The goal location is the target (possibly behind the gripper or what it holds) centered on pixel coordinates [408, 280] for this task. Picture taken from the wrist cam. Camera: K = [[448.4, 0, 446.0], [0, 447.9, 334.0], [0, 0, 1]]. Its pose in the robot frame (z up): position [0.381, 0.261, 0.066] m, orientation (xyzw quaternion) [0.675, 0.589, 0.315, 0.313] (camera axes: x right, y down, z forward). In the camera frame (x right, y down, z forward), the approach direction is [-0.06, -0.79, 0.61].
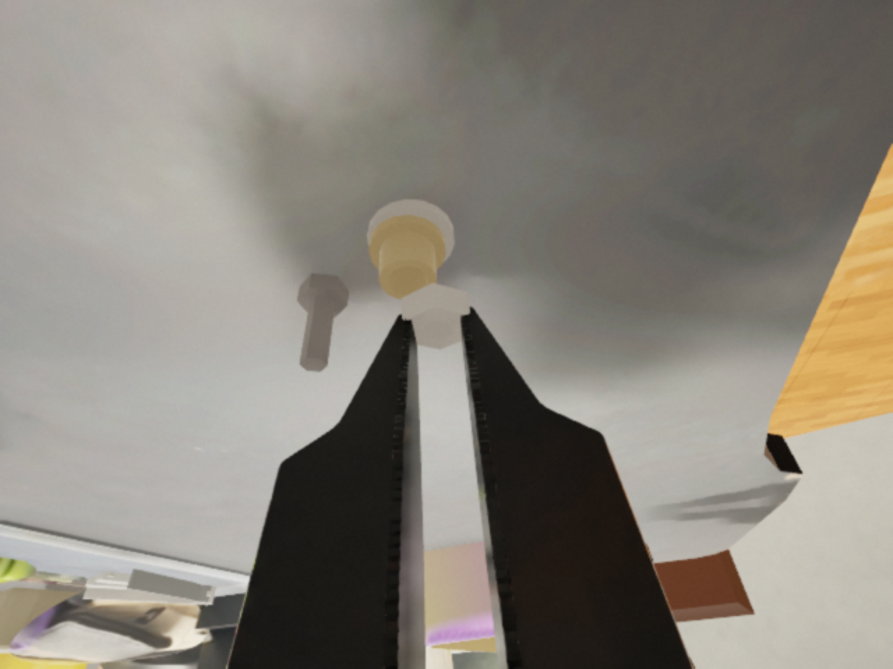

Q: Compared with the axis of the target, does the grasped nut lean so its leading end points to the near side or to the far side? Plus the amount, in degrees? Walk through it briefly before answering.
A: Leading end at x=435, y=306
10 mm back along its center line: x=439, y=355
If it were straight, that would be at x=438, y=352
The difference has a component of 2.6 px to the far side
At about 3.51 px/mm, that's 2.6 / 3.51 = 0.7 mm
Its rear end leans asin(0.7 / 10) = 4° that way, so its leading end points to the near side
Answer: Near side, 4°
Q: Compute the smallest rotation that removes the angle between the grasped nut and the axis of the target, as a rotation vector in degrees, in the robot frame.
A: [0, -4, 0]
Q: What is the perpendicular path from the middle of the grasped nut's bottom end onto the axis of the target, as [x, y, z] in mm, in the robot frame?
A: [-4.3, -4.1, 0.0]
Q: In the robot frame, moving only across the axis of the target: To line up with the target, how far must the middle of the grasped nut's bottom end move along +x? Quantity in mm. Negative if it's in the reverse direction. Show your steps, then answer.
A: Move right ≈ -4.7 mm, along [0.13, 0.99, 0.00]
Move to the far side ≈ -3.8 mm, along [0.99, -0.13, 0.00]
x: -4.7 × 0.13 + -3.8 × 0.99 = -4.4 mm
Answer: -4.4
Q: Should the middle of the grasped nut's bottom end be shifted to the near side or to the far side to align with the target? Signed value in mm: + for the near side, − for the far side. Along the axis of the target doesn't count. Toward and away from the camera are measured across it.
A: 3.8
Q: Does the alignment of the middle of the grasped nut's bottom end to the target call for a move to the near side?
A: Yes
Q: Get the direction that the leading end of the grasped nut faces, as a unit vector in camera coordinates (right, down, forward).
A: [-0.07, -0.84, 0.54]
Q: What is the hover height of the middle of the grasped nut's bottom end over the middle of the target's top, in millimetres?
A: 2.7 mm
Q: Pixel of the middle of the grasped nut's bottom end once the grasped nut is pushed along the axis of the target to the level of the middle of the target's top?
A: x=435, y=294
